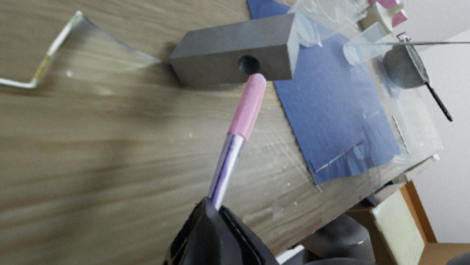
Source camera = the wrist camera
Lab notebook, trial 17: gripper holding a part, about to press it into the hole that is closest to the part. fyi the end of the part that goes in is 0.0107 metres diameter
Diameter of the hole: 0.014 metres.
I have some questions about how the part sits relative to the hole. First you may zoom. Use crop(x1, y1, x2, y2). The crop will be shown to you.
crop(200, 20, 320, 140)
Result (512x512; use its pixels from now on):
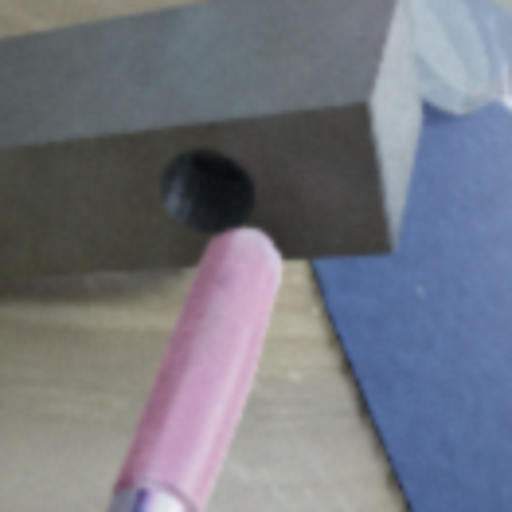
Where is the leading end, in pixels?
[249, 244]
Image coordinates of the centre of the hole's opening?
[207, 193]
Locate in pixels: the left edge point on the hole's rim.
[161, 176]
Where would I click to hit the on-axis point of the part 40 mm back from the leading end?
[163, 482]
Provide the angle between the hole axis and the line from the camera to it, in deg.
39 deg
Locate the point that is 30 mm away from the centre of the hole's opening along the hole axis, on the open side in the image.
[151, 338]
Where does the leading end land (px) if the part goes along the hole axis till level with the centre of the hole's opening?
[269, 184]
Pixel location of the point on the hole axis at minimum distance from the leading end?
[184, 252]
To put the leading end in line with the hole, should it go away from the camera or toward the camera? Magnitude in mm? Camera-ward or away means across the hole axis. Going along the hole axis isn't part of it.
away, 5 mm
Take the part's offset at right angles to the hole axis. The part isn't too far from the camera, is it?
No, it isn't.
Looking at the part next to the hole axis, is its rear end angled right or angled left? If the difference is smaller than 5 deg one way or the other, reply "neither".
neither
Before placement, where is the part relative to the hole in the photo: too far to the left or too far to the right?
It's too far to the right.
